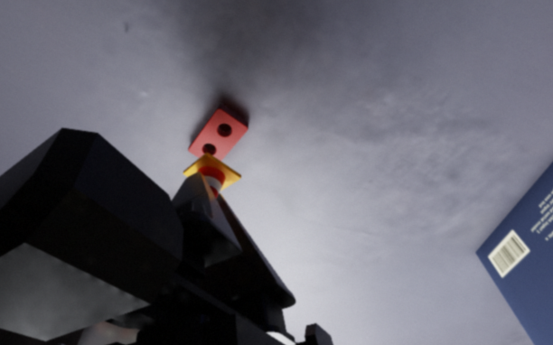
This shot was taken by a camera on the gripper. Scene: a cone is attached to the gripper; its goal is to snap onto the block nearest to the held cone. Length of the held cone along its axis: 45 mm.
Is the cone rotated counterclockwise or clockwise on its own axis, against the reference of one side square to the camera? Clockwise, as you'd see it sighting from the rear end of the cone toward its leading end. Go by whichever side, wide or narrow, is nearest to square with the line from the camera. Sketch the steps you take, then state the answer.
Across its leading end, its midline runs from (194, 161) to (228, 183)
Square to the camera, that would run from (191, 167) to (232, 179)
So it's rolled about 26° clockwise
Answer: clockwise

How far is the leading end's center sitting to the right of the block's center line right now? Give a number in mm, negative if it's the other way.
3.0

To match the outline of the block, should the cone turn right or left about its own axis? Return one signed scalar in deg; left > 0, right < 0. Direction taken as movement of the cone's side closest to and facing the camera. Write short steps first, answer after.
Across its leading end, its midline runs from (194, 161) to (228, 183)
Matched to the block, that would run from (193, 162) to (230, 182)
So it's rolled about 7° right
Answer: 7

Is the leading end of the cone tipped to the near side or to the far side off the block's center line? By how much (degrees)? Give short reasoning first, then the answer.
Leading end at (212, 173)
10 mm back along its center line: (208, 185)
If it were straight, that would be at (209, 182)
The difference has a component of 2.9 px to the far side
At about 1.21 px/mm, that's 2.9 / 1.21 = 2.4 mm
Its rear end leans asin(2.4 / 10) = 14° that way, so its leading end points to the near side
Answer: near side, 14°

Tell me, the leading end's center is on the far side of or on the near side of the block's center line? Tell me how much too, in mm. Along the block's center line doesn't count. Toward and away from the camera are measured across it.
far side, 6.4 mm

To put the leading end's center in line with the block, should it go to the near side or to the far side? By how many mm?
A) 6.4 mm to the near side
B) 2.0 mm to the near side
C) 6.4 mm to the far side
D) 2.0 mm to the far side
A

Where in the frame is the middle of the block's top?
(216, 140)

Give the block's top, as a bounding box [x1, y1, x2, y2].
[187, 106, 249, 168]

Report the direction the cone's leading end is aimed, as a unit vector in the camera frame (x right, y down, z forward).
[0.21, -0.80, 0.57]

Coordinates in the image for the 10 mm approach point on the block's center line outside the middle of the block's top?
(214, 147)

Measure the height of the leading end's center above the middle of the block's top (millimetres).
29.5 mm

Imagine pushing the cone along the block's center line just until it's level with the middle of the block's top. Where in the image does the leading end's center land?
(218, 148)
